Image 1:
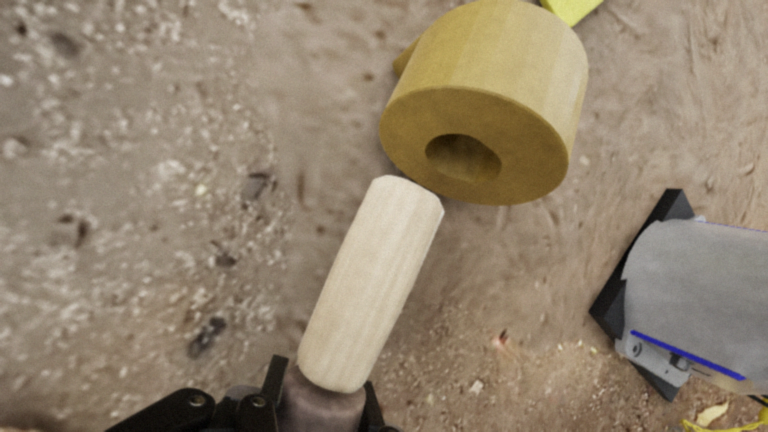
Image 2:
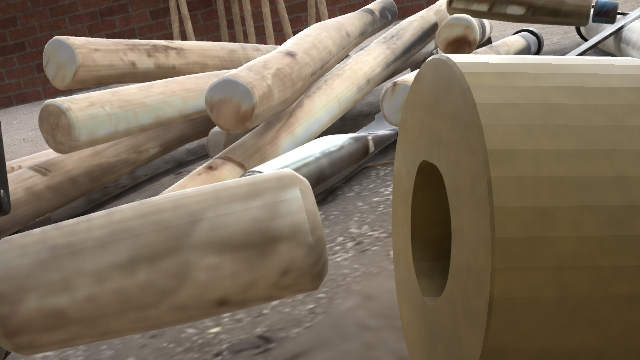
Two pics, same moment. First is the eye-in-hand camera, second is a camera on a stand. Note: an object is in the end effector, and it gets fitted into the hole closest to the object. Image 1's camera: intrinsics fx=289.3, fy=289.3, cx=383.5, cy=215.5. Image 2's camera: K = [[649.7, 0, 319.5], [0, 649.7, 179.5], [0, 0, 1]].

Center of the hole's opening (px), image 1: (462, 160)
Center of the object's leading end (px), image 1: (409, 187)
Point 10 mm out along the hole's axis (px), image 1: (456, 176)
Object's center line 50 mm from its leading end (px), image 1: (370, 285)
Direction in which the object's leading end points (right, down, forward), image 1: [0.37, -0.93, 0.07]
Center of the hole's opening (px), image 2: (428, 230)
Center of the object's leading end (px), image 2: (317, 223)
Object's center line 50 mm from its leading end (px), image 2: (151, 265)
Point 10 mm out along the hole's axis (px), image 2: (392, 230)
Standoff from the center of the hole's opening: 0.0284 m
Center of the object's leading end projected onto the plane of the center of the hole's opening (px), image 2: (410, 222)
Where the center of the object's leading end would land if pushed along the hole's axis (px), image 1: (429, 140)
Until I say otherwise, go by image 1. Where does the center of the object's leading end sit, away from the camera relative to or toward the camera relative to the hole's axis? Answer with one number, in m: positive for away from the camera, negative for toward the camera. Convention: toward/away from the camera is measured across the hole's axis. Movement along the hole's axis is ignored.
-0.0072
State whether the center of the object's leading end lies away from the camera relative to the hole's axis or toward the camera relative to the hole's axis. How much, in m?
Toward, 0.0072 m
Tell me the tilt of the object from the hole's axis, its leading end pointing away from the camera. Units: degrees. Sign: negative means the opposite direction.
-14.0
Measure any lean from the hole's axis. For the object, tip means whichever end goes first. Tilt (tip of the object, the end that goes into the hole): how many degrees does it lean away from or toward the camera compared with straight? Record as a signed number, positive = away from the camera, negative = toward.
-14.0°
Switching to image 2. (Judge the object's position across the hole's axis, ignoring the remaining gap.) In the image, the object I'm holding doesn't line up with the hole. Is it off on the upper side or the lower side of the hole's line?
upper
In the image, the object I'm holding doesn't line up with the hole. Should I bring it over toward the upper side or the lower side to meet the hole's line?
lower
